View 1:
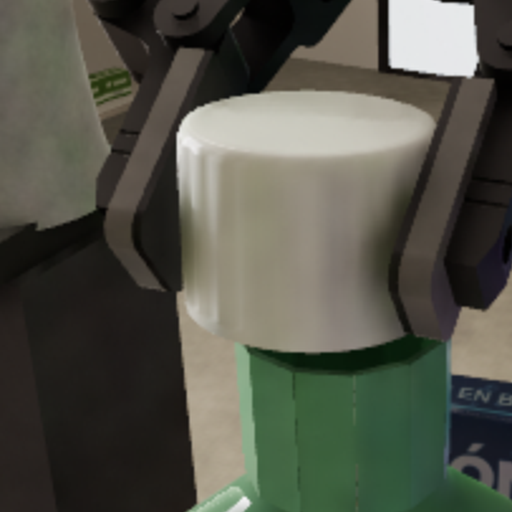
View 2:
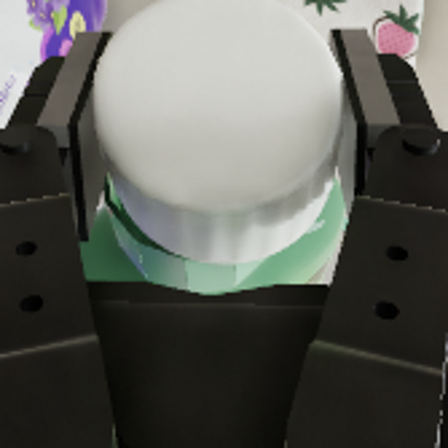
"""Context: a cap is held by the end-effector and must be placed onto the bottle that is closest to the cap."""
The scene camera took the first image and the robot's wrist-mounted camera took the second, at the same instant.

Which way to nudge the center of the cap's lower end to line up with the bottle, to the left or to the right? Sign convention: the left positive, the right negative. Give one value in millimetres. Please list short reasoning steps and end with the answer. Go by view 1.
Bottom at [310, 299], bottle at [343, 320]
Gap along the axis ≈ 3.2 mm
Pushed straight on, it lands at [311, 315]
Its miss has a component of 32.6 px to the left
Scale that way ≈ 5.78 px/mm
Offset = 32.6 / 5.78 = 5.6 mm
=> -5.6

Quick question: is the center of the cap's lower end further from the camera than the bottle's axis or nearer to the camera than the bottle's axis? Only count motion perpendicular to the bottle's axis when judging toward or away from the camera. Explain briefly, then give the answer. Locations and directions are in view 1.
View 1: bottom at [310, 299], bottle at [343, 320]
View 2: bottom at [221, 155], bottle at [191, 161]
Let g be the gap along the axis, d the offset away from view 1's camera, and s the offset to the right in view 1
s ≈ -5.6 mm
In view 1 it looks 3.8 mm out along the axis: 0.88 g + 0.47 d + 0.01 s = 3.8
In view 2 it looks 0.7 mm out along the axis: 0.35 g - 0.89 d - 0.28 s = 0.7
Solving: g = 3.2 mm, d = 2.2 mm
=> Further

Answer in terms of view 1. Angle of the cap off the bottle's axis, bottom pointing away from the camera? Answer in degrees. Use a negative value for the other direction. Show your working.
If it were straight, the cap would be seen about 63° from end-on
It's seen about 65° from end-on
Its tail end leans 65 - 63 = 2° further from the camera, so its bottom points nearer to the camera
=> -2
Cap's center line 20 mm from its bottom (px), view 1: [309, 189]
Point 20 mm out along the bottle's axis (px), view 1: [340, 212]
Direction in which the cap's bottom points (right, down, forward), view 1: [-0.01, 0.92, 0.40]
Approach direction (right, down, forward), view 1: [0.02, 0.90, 0.43]
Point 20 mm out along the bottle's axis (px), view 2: [187, 121]
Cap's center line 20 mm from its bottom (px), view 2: [219, 119]
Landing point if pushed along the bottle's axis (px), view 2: [221, 161]

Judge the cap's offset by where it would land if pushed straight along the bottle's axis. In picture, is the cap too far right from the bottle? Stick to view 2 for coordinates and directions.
Yes

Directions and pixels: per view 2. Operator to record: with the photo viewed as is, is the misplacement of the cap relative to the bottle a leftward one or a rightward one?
Rightward
